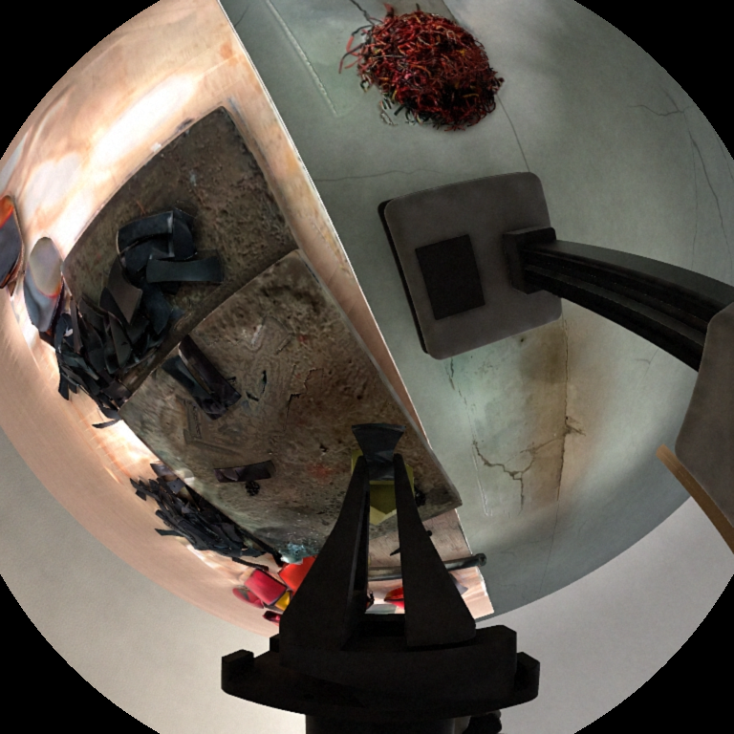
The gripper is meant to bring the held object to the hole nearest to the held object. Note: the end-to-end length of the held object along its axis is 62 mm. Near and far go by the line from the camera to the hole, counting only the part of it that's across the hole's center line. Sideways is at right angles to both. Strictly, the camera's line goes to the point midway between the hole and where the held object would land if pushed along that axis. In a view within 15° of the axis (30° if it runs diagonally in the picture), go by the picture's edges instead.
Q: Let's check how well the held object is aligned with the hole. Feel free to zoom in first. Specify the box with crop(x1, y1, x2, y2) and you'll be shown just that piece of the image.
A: crop(350, 400, 460, 510)
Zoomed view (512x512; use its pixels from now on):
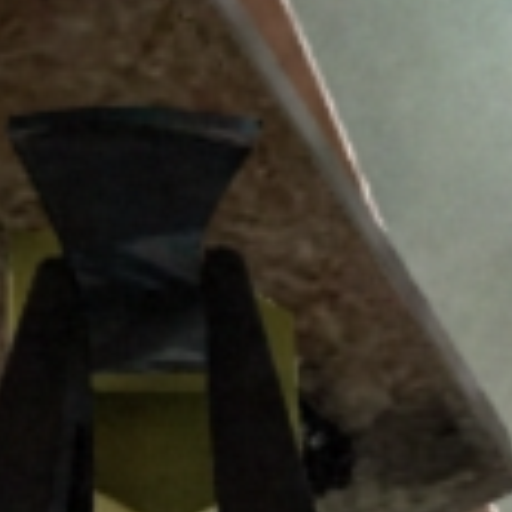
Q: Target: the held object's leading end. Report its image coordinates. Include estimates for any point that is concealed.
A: [174, 368]
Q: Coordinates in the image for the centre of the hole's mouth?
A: [166, 382]
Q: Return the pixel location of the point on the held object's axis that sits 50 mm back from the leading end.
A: [141, 182]
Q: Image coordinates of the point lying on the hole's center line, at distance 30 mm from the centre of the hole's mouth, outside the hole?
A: [215, 300]
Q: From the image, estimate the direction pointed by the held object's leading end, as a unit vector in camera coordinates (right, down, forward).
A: [0.11, 0.64, 0.76]
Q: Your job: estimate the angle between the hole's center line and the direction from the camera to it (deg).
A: 18.1°
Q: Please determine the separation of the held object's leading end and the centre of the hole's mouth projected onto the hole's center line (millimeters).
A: 5.7 mm
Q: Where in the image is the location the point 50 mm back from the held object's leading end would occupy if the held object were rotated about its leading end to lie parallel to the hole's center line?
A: [275, 194]
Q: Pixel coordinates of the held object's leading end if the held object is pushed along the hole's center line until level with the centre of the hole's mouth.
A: [166, 381]
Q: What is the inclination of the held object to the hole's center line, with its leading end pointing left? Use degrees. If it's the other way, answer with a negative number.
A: -11.3
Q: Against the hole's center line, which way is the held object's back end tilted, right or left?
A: Left
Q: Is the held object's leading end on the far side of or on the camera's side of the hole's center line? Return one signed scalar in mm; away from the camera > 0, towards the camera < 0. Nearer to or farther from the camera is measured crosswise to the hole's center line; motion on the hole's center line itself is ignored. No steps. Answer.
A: 0.1
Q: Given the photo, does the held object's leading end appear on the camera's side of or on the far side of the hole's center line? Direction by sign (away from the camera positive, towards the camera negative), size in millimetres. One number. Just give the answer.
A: 0.1
